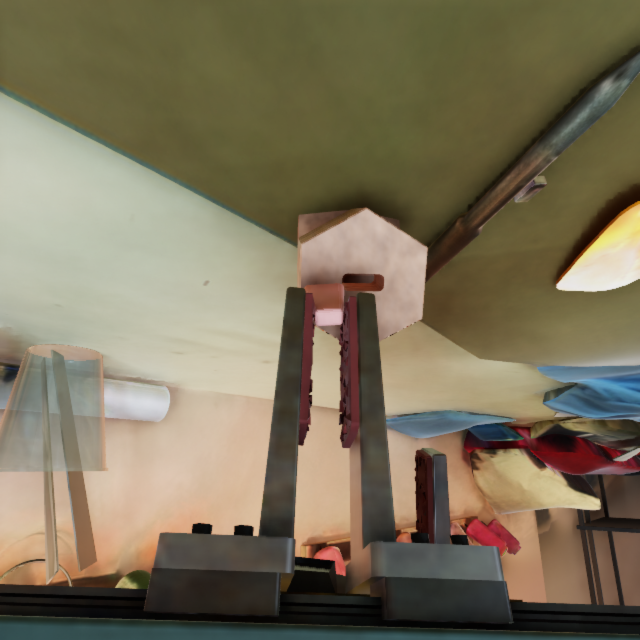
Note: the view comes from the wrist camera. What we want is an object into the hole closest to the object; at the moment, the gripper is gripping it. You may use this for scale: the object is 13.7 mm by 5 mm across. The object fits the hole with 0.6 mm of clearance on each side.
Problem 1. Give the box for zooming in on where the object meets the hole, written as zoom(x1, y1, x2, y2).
zoom(240, 200, 440, 400)
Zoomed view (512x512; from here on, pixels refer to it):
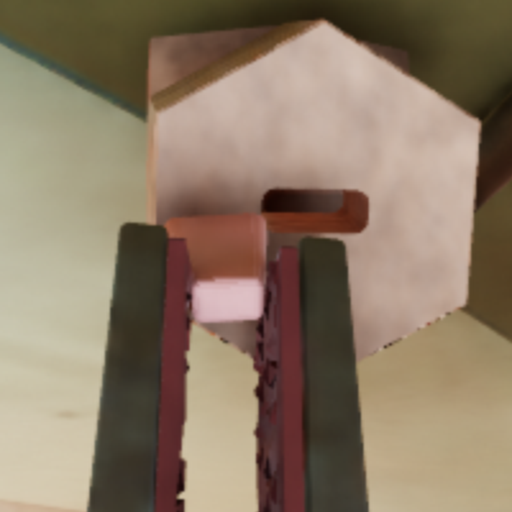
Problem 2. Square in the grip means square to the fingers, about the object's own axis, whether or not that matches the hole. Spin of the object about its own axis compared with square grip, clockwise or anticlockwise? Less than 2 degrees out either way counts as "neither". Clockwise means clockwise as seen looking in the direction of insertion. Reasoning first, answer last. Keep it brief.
Across its leading end, its midline runs from (164, 233) to (265, 228)
Square in the fingers, that would run from (164, 227) to (265, 235)
So it's rolled about 8° anticlockwise
Answer: anticlockwise
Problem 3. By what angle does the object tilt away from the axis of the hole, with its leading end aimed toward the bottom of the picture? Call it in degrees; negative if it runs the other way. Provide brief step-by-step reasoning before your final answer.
Leading end at (214, 231)
30 mm back along its center line: (226, 292)
If it were straight, that would be at (233, 272)
The difference has a component of 20.5 px toward the bottom of the picture
At about 8.8 px/mm, that's 20.5 / 8.8 = 2.3 mm
Its back end leans asin(2.3 / 30) = 4° that way, so its leading end points toward the top of the picture
Answer: -4
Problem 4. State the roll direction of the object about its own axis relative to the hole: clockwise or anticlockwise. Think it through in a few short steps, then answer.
Across its leading end, its midline runs from (164, 233) to (265, 228)
Matched to the hole, that would run from (164, 229) to (265, 232)
So it's rolled about 5° anticlockwise
Answer: anticlockwise
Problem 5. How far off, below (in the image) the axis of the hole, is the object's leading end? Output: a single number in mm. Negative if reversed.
2.3
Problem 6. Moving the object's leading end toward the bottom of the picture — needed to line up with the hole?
no
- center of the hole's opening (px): (315, 211)
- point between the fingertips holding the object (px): (225, 280)
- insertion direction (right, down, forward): [-0.06, -0.21, 0.98]
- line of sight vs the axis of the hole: 12 degrees
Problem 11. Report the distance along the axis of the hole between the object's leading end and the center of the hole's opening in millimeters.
Unclear when looking along the axis: about 0 to 15 mm. A side view would help.
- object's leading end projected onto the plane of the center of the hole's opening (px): (213, 228)
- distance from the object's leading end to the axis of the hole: 14.1 mm
